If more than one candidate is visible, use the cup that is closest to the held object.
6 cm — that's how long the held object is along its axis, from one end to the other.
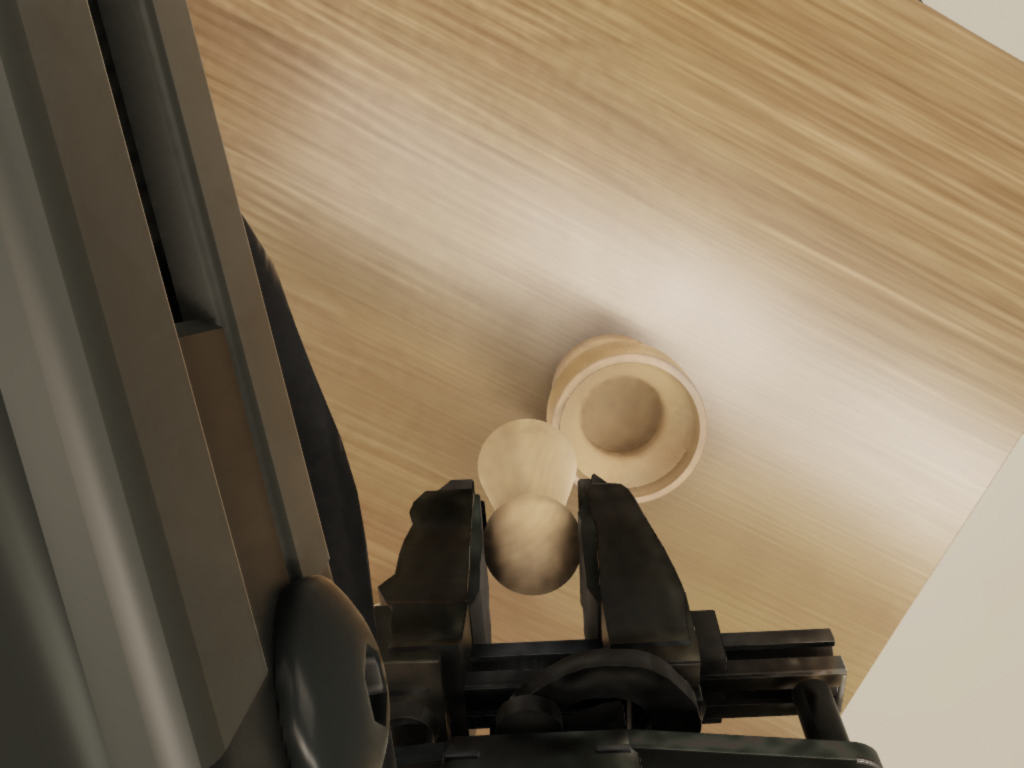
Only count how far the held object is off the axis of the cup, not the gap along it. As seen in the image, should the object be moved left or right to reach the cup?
Right
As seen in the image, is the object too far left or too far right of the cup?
Too far left
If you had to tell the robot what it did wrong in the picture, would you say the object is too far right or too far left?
I'd say it's too far left.
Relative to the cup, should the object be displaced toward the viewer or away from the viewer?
Away from the viewer
